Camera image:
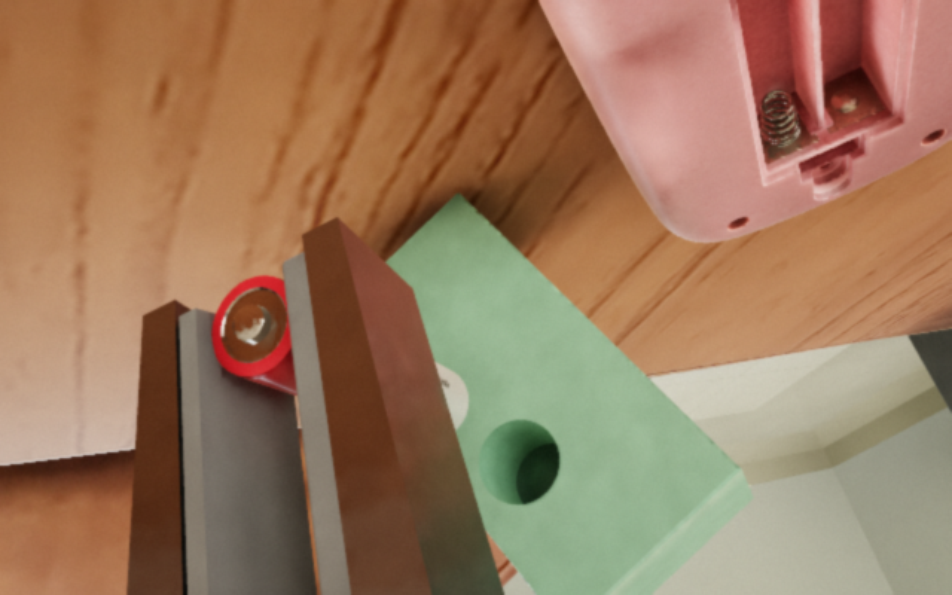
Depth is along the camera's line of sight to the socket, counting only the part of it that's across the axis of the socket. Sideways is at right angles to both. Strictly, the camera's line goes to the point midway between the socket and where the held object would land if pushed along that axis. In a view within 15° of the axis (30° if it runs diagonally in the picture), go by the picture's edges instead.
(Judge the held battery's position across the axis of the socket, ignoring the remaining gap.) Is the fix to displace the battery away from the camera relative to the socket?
No

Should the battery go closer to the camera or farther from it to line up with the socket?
Closer

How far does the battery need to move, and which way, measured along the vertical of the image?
1 mm toward the bottom

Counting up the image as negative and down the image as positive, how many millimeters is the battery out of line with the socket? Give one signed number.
-1 mm

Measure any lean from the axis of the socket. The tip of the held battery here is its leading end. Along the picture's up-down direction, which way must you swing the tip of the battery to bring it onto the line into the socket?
Downward

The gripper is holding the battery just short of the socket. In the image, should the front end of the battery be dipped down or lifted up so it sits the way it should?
down

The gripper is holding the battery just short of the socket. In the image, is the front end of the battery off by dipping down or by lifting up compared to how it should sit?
up
